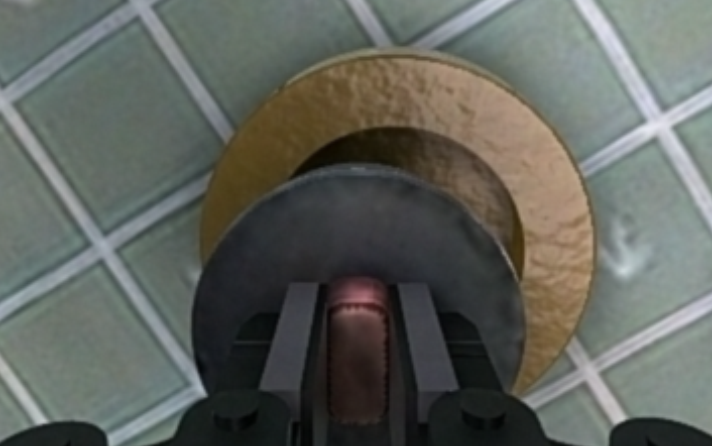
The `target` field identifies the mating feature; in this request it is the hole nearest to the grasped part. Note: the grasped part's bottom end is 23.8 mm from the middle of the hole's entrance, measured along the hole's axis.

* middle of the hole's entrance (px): (394, 252)
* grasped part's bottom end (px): (358, 291)
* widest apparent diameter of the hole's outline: 258 px
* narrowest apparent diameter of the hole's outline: 244 px
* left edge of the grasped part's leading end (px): (225, 281)
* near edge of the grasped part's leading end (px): (369, 162)
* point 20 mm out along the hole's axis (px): (393, 289)
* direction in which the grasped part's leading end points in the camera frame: [0.00, -0.16, 0.99]
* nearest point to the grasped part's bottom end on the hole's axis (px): (392, 298)
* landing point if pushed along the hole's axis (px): (365, 247)
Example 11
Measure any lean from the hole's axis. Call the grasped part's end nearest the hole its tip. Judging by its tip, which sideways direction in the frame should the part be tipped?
Right
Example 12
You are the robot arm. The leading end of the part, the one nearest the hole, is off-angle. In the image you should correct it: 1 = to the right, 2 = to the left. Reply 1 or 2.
1
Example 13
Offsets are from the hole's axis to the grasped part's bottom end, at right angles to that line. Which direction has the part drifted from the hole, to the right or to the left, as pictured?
It has drifted to the left.
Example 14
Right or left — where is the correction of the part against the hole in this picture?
Right
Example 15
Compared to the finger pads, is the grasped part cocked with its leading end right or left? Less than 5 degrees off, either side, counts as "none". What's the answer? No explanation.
none
